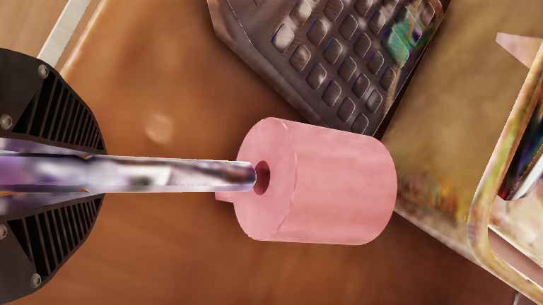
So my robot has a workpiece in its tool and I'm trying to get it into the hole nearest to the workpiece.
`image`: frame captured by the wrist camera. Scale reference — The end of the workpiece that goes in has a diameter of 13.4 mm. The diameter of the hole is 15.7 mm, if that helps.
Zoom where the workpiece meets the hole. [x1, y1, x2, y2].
[170, 110, 330, 270]
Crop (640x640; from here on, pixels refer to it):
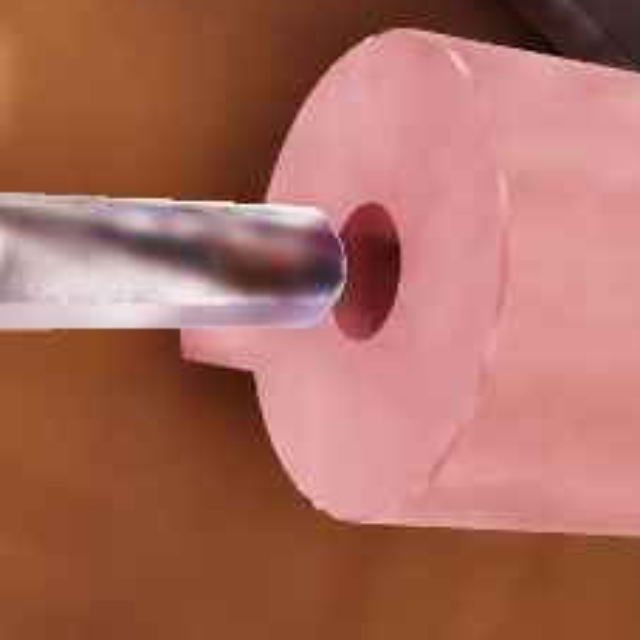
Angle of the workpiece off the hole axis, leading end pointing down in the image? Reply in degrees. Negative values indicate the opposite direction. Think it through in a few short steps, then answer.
Leading end at (327, 267)
30 mm back along its center line: (73, 262)
If it were straight, that would be at (73, 236)
The difference has a component of 26.1 px down in the image
At about 9.86 px/mm, that's 26.1 / 9.86 = 2.6 mm
Its tail end leans asin(2.6 / 30) = 5° that way, so its leading end points up in the image
Answer: -5
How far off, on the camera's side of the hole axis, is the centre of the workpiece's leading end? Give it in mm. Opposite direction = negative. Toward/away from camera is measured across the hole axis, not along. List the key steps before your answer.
Leading end at (327, 267), hole at (364, 271)
Gap along the axis ≈ 6.9 mm
Pushed straight in, it lands at (381, 273)
Its miss has a component of 17.4 px closer to the camera
Scale that way ≈ 4.53 px/mm
Offset = 17.4 / 4.53 = 3.8 mm
Answer: 3.8
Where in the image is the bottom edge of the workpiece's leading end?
(325, 317)
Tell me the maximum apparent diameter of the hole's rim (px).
140
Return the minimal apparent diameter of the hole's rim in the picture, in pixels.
70
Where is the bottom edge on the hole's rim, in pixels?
(355, 342)
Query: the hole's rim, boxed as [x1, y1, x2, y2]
[329, 202, 401, 342]
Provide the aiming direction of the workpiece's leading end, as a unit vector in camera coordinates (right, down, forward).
[0.84, 0.04, 0.53]
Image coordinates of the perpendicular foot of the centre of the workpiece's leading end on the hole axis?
(310, 265)
